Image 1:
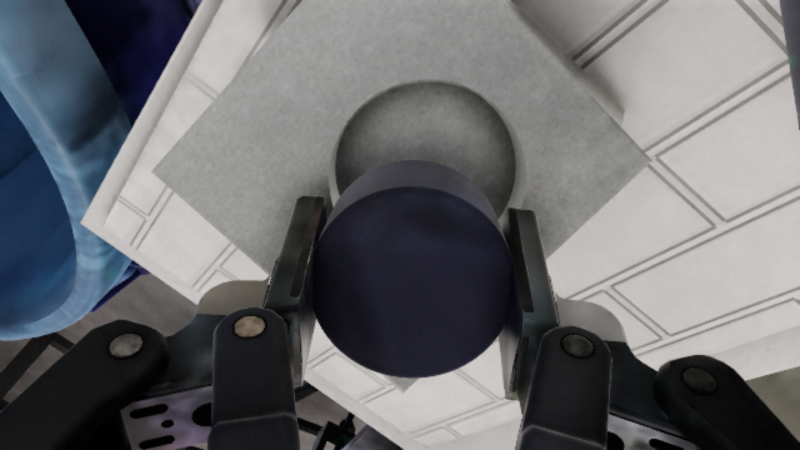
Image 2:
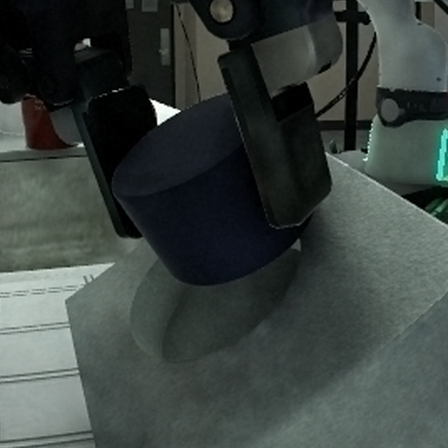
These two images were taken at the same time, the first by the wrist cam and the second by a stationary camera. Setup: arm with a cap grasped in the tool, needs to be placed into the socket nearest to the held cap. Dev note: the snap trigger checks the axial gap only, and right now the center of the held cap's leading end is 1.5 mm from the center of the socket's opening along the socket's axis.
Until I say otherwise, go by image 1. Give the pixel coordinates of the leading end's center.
[412, 244]

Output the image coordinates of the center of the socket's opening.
[427, 180]

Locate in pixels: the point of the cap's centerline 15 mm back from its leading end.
[412, 266]

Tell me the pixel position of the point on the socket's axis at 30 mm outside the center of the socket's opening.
[433, 208]

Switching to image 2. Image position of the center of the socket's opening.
[210, 278]

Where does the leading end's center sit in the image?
[239, 226]

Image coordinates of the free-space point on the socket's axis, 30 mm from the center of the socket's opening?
[140, 188]

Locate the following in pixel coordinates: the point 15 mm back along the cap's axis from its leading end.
[212, 180]

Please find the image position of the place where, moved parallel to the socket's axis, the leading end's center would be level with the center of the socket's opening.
[242, 230]

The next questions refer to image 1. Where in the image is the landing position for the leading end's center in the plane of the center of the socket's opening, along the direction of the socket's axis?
[412, 242]

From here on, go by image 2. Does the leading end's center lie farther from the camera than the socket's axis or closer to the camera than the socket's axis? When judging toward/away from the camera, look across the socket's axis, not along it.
Farther

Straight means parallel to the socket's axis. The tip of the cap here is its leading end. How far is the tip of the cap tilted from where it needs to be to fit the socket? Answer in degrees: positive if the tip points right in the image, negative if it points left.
-3°

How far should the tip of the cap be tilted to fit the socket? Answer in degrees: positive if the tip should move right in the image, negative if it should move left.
+3°
